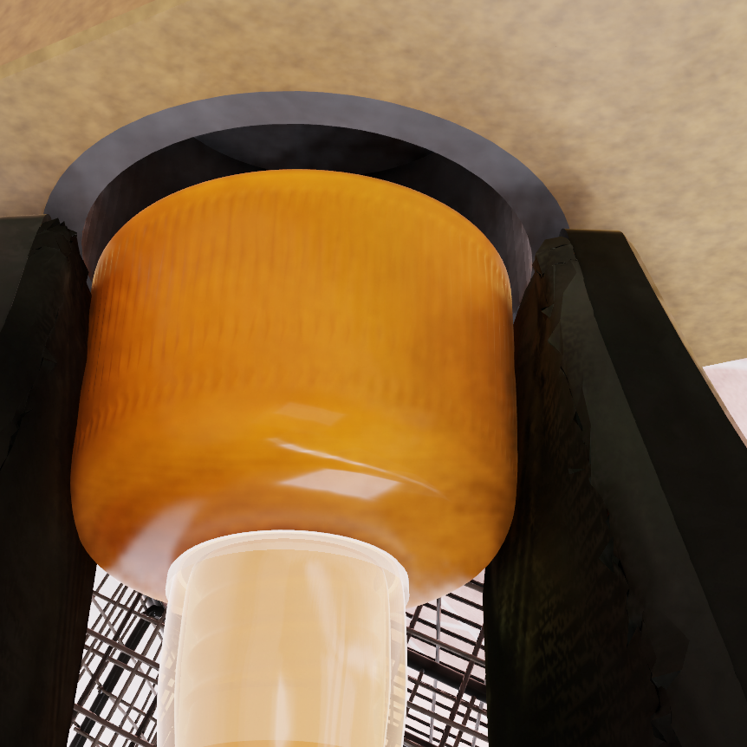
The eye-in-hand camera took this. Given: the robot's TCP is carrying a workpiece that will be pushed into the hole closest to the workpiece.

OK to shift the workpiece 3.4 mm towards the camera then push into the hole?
No. That move goes the wrong way. Tilt the workpiece's rear end 3 degrees away from the camera, pivoting on its leading end. Move the workpiece 3.4 mm away from the camera. Then push it straight in.
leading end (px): [302, 296]
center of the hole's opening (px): [305, 274]
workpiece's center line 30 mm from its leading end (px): [278, 702]
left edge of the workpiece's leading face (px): [97, 283]
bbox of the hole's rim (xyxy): [82, 124, 530, 382]
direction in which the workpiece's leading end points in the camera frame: [0.04, -0.75, 0.66]
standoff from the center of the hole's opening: 4.4 mm
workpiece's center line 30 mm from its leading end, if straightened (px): [276, 708]
